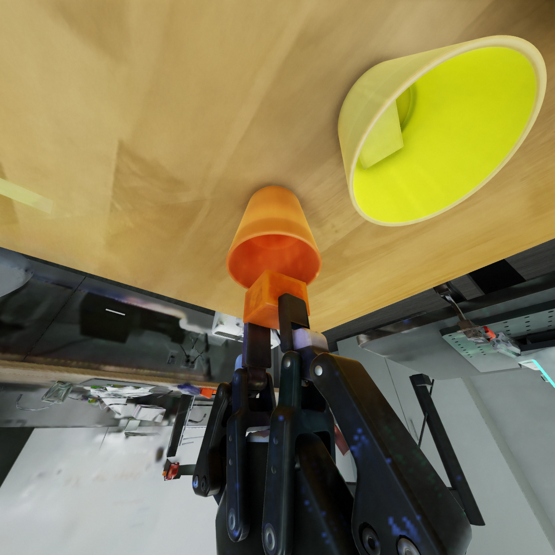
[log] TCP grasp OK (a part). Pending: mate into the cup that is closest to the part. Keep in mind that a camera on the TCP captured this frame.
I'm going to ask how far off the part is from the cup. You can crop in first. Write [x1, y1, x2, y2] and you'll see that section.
[230, 200, 400, 370]
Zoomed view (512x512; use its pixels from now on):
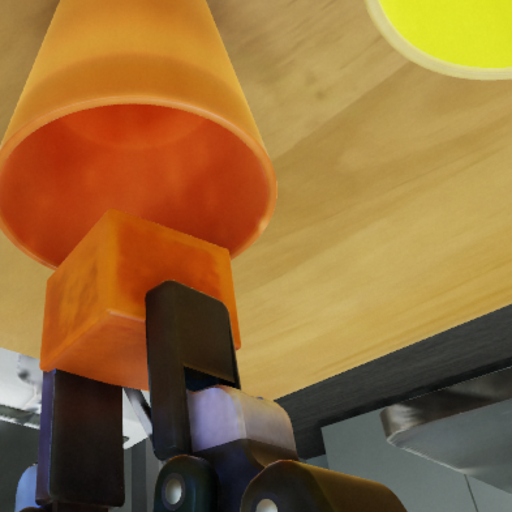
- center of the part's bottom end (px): (134, 264)
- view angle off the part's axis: 56 degrees
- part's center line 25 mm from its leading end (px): (138, 349)
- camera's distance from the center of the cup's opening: 15.7 cm
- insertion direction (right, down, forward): [-0.02, -0.79, 0.61]
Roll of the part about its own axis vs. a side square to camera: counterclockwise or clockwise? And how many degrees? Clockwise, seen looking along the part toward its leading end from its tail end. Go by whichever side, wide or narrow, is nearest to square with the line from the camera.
clockwise, 33 degrees
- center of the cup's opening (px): (132, 209)
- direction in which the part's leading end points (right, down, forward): [-0.04, -0.80, 0.60]
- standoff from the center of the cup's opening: 12.4 mm
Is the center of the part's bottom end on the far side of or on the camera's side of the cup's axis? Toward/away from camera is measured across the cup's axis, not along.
far side
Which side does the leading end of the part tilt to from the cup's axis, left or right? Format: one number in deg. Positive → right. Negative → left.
-1
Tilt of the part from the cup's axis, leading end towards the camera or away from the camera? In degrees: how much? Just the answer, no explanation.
towards, 1 degree
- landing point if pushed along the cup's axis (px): (134, 228)
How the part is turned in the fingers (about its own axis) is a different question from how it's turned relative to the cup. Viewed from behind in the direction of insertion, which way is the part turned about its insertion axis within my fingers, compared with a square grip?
Anticlockwise
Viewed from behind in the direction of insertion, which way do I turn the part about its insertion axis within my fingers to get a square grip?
Clockwise
